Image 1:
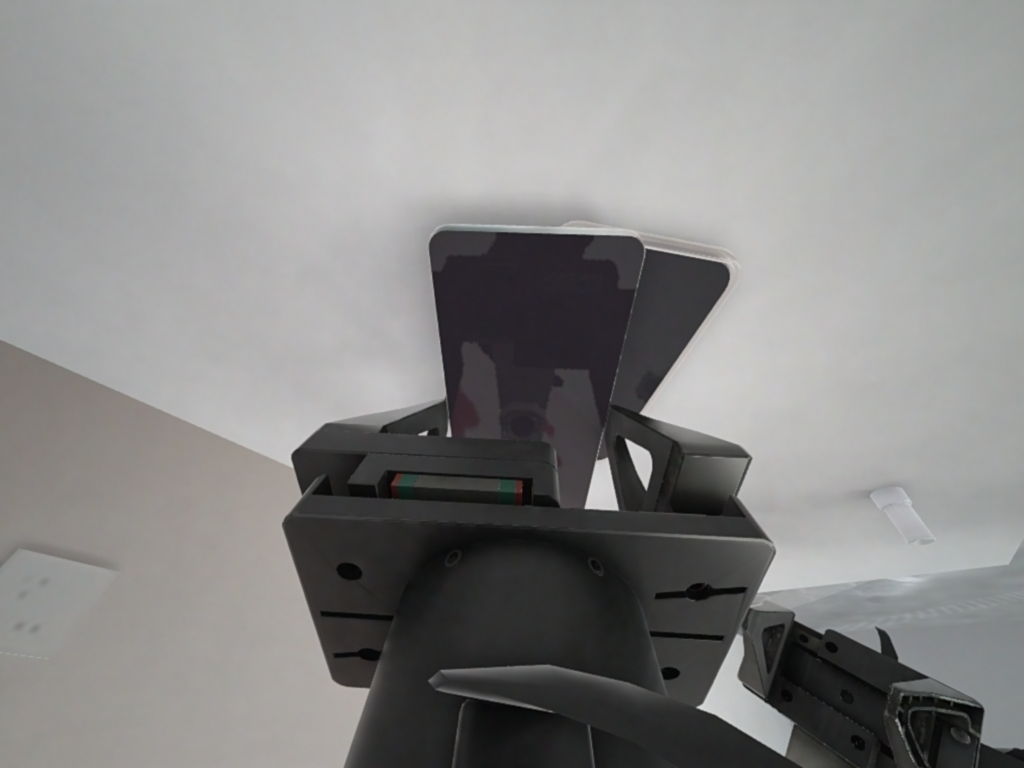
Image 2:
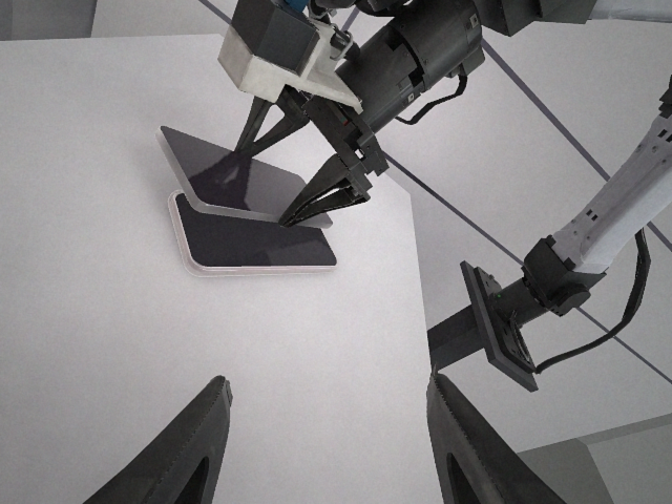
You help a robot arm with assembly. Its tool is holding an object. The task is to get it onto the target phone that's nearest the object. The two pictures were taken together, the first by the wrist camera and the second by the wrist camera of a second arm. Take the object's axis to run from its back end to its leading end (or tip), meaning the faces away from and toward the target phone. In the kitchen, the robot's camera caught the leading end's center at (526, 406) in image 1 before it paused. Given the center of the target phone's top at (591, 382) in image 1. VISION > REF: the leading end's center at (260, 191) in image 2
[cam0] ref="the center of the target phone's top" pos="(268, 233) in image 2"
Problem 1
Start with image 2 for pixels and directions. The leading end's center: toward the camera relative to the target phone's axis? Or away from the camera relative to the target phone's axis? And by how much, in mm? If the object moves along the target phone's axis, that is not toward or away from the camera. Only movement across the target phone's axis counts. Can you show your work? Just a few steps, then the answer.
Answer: Image 2: leading end at (260, 191), target phone at (268, 233)
Image 1: leading end at (526, 406), target phone at (591, 382)
Let g be the gap along the axis, d the offset away from image 2's camera, and s the offset to the right in image 2
s ≈ -26.7 mm
In image 2 it looks 25.3 mm out along the axis: 0.79 g + 0.61 d + 0.04 s = 25.3
In image 1 it looks 7.1 mm out along the axis: 0.73 g - 0.63 d - 0.26 s = 7.1
Solving: g = 17.7 mm, d = 20.3 mm
Answer: away, 20.3 mm
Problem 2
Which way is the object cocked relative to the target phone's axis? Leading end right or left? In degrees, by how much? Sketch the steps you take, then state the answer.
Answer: Leading end at (260, 191)
10 mm back along its center line: (267, 184)
If it were straight, that would be at (265, 183)
The difference has a component of 1.1 px right
At about 1.19 px/mm, that's 1.1 / 1.19 = 0.9 mm
Its back end leans asin(0.9 / 10) = 5° that way, so its leading end points left
Answer: left, 5°
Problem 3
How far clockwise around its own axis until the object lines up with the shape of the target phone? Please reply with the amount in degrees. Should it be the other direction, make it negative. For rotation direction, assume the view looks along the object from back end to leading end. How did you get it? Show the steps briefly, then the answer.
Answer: Across its leading end, its midline runs from (241, 162) to (280, 223)
Matched to the target phone, that would run from (246, 164) to (275, 222)
So it's rolled about 9° counterclockwise
Answer: 9
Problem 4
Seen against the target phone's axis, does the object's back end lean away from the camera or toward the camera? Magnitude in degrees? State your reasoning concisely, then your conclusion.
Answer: Leading end at (260, 191)
10 mm back along its center line: (267, 184)
If it were straight, that would be at (265, 183)
The difference has a component of 0.8 px away from the camera
At about 0.59 px/mm, that's 0.8 / 0.59 = 1.4 mm
Its back end leans asin(1.4 / 10) = 8° that way, so its leading end points toward the camera
Answer: away, 8°
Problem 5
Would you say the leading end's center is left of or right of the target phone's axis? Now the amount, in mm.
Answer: left, 26.7 mm
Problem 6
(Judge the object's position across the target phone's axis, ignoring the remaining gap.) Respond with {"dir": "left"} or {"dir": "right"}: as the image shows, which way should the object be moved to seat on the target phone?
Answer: {"dir": "right"}
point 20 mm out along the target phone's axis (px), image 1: (595, 412)
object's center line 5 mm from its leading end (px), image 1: (526, 413)
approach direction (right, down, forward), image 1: [0.04, -0.73, 0.69]
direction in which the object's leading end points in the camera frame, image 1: [0.05, -0.60, 0.80]
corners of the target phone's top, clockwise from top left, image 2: (171, 190), (312, 213), (340, 266), (193, 267)
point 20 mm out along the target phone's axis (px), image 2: (279, 219)
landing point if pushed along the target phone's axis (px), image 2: (251, 205)
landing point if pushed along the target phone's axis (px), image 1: (527, 380)
